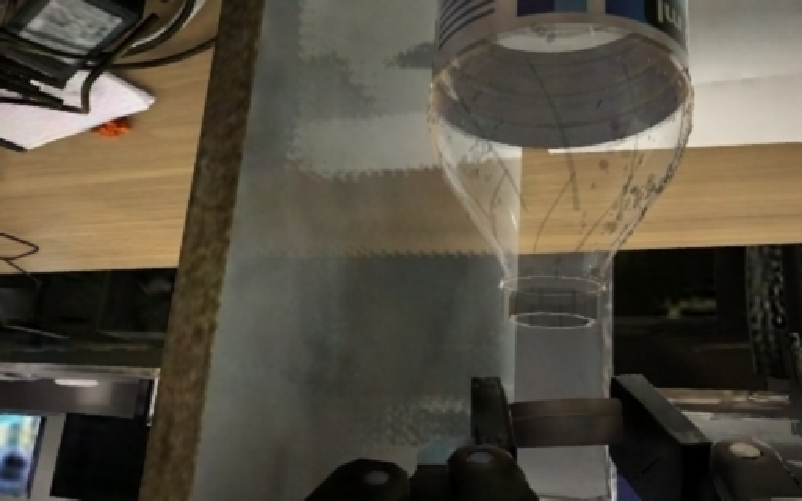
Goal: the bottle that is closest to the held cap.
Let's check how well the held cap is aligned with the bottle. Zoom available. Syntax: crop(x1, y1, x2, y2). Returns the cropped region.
crop(470, 280, 670, 480)
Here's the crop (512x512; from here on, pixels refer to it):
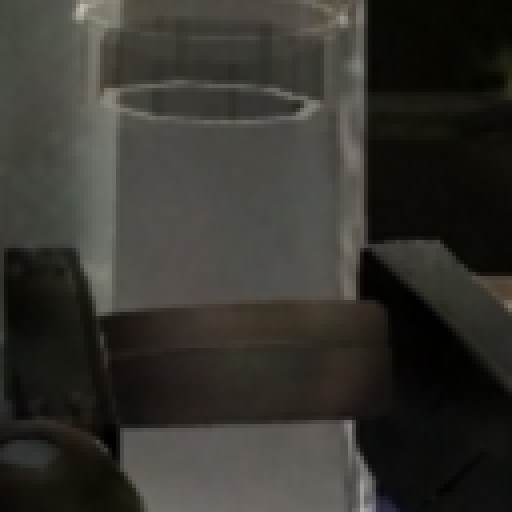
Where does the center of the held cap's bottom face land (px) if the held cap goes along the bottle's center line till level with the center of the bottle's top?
(234, 101)
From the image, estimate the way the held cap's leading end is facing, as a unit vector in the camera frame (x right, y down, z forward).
[-0.04, -0.96, 0.27]
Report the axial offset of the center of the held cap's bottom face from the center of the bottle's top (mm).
19.1
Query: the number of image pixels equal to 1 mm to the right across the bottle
10.9
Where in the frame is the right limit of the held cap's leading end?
(384, 303)
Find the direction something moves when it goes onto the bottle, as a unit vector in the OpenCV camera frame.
[0.08, -0.96, 0.27]
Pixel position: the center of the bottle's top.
(208, 104)
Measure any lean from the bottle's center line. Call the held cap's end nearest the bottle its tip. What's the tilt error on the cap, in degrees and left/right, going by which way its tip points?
7° left
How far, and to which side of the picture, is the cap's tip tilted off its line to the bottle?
7° to the left
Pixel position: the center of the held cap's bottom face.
(231, 311)
